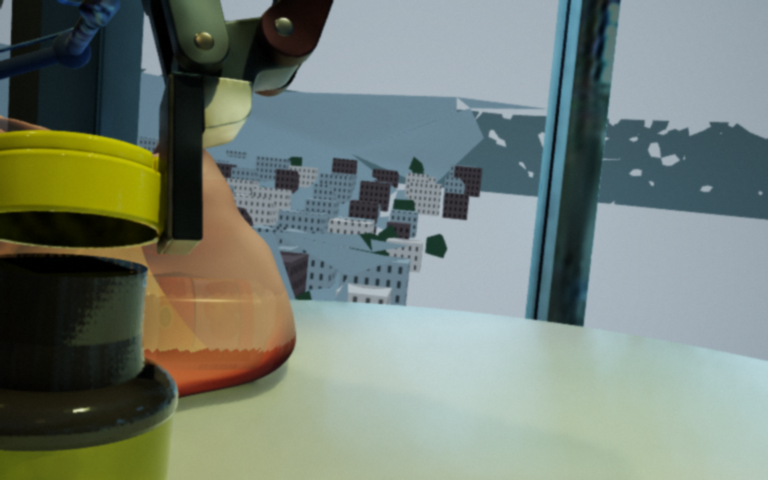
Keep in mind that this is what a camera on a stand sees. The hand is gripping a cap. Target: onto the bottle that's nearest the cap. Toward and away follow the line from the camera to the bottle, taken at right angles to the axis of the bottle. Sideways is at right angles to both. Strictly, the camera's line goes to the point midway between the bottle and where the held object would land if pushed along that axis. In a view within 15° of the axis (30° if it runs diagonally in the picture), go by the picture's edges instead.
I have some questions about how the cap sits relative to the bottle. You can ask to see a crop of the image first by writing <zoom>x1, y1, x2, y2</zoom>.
<zoom>0, 80, 270, 350</zoom>
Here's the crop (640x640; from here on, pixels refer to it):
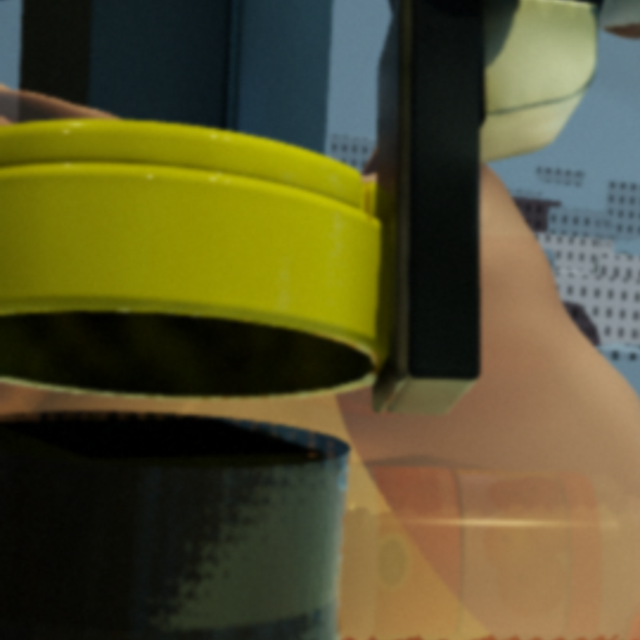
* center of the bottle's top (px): (158, 435)
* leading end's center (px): (163, 359)
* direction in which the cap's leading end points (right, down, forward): [0.03, 0.98, -0.20]
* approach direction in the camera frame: [-0.10, 0.99, 0.09]
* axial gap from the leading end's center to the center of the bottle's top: 6.8 mm
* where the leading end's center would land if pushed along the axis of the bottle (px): (159, 433)
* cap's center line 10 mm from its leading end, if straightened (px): (169, 248)
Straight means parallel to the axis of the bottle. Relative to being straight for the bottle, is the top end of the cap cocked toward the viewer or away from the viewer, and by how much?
Away from the viewer, 18°
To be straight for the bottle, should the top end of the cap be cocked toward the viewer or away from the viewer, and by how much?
Toward the viewer, 18°
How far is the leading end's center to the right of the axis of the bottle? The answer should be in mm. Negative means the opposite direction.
0.0
